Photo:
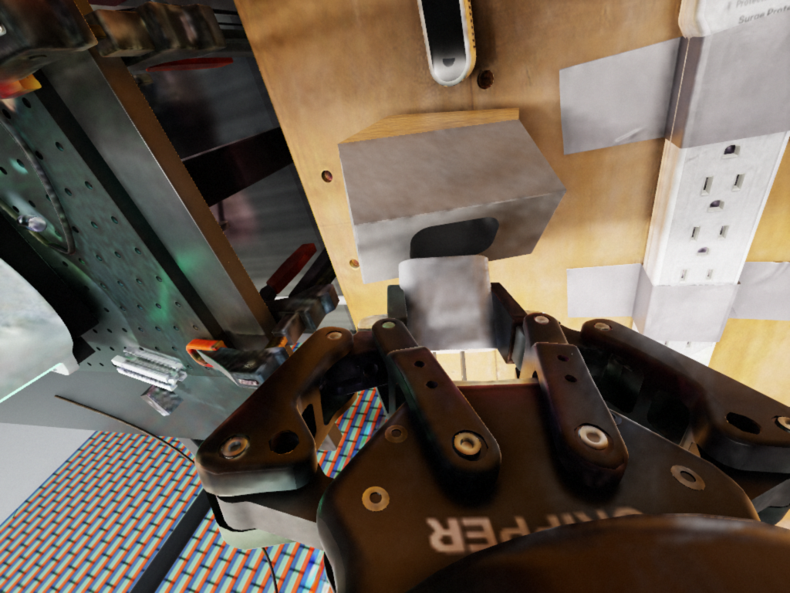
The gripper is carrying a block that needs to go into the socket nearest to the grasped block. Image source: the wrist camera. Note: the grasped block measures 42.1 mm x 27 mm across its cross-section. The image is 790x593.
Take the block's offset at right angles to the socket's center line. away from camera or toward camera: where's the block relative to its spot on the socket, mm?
away from camera, 4.2 mm
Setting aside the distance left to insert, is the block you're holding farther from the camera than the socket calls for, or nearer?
Farther
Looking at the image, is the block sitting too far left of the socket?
Yes
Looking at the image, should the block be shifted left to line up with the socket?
No
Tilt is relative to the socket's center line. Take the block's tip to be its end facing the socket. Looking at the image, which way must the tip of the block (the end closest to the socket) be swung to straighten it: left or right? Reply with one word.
left
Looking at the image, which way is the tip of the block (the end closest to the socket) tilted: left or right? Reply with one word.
right
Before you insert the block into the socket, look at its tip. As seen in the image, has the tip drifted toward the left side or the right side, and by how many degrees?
The right side, 15 degrees
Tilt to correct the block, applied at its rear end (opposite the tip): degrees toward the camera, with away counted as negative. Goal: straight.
14°
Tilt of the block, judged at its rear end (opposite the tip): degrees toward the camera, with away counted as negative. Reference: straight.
-14°
